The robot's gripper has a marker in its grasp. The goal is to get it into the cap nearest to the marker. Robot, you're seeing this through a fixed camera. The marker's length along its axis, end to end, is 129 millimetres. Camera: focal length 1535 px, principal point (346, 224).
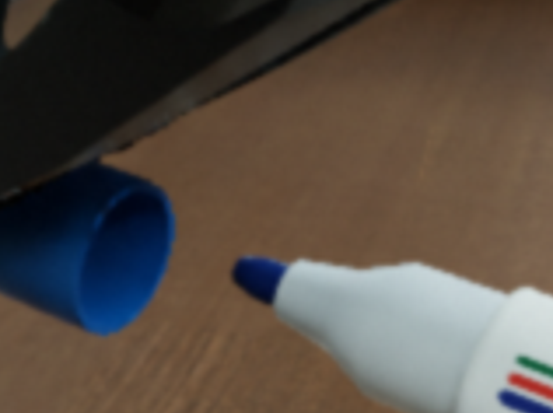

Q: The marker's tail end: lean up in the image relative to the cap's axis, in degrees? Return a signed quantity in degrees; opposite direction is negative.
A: 0
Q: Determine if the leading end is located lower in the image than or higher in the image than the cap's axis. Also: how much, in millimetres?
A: 3 mm higher
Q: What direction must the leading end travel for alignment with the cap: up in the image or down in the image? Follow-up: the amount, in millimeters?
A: 3 mm down
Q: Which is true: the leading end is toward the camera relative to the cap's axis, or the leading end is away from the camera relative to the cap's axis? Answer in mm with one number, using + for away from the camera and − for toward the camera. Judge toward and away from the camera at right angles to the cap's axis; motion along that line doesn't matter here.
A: 4
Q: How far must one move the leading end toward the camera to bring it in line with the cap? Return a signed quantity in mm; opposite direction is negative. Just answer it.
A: 4
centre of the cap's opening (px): (125, 258)
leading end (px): (233, 267)
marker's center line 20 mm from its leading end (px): (419, 340)
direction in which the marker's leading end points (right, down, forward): [-0.85, -0.31, 0.42]
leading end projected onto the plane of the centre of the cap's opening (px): (156, 237)
